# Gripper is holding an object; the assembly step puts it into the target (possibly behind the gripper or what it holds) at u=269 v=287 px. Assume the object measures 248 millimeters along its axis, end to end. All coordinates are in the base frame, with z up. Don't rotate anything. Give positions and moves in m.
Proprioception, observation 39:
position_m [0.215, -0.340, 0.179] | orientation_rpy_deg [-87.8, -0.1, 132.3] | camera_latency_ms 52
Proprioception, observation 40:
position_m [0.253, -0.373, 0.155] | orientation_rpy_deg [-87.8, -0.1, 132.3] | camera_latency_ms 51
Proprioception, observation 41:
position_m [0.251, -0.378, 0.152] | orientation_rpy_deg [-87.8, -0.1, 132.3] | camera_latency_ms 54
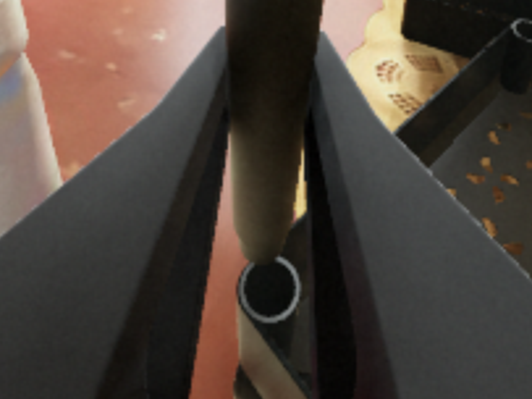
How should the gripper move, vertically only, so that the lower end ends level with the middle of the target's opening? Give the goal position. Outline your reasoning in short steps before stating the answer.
Now at [0.251, -0.378, 0.152]
Move by [0.000, 0.000, -0.006]
x: 0.251 + 0.000 = 0.251
y: -0.378 + 0.000 = -0.378
z: 0.152 - 0.006 = 0.146
Answer: [0.251, -0.378, 0.146]
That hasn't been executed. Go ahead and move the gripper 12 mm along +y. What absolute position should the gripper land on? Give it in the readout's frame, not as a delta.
[0.251, -0.366, 0.152]
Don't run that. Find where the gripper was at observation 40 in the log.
[0.253, -0.373, 0.155]
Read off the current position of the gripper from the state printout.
[0.251, -0.378, 0.152]
